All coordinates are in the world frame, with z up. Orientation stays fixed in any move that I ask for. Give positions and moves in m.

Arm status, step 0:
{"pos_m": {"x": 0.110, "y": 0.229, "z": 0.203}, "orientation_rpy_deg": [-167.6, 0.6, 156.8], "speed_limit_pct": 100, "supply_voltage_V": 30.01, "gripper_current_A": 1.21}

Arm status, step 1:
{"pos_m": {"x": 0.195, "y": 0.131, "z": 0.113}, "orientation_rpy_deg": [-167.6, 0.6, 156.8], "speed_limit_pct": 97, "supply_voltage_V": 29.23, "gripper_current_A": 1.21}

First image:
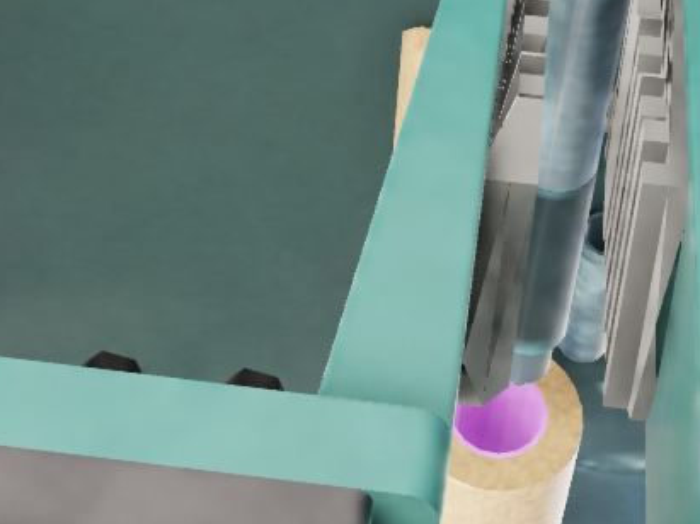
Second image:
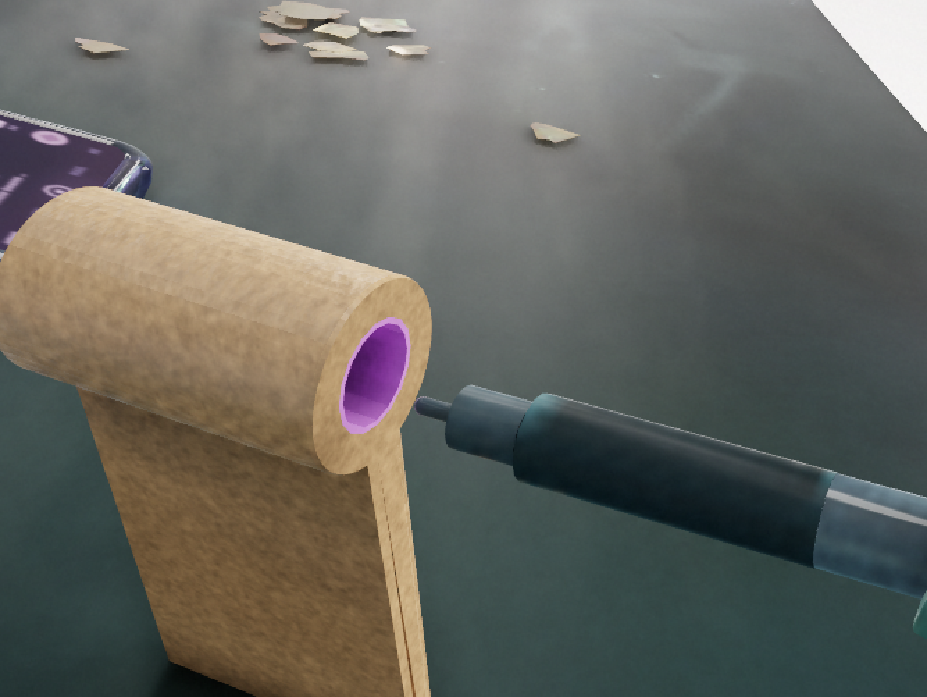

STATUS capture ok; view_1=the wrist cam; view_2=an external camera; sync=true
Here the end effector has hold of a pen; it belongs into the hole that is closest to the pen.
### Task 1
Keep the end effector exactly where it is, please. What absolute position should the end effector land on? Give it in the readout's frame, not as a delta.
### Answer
{"x": 0.195, "y": 0.131, "z": 0.113}
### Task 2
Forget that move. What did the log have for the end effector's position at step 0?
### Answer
{"x": 0.110, "y": 0.229, "z": 0.203}
